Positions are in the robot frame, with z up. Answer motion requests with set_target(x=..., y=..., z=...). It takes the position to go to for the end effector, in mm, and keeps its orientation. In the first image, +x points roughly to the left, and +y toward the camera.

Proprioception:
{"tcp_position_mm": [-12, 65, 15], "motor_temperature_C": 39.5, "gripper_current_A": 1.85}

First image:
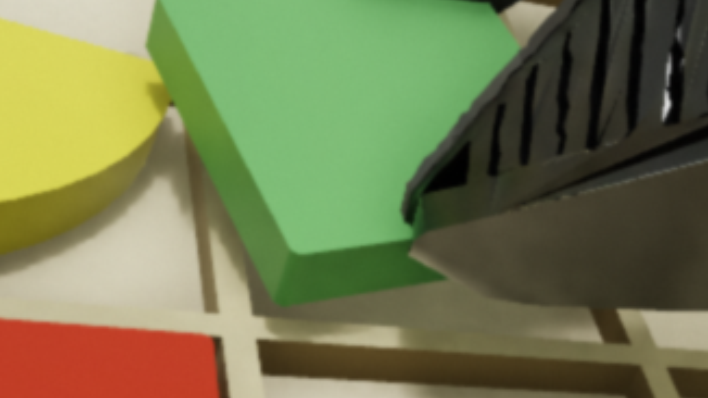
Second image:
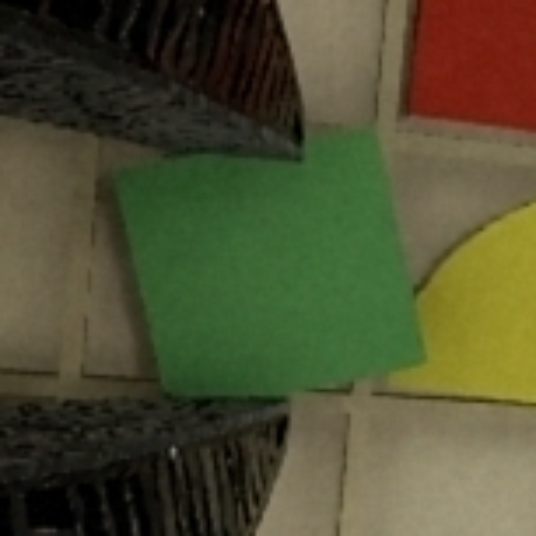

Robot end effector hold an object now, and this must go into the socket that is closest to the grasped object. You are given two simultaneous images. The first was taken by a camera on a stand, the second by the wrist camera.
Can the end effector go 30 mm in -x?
set_target(x=-42, y=65, z=15)
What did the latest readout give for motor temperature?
39.5 C
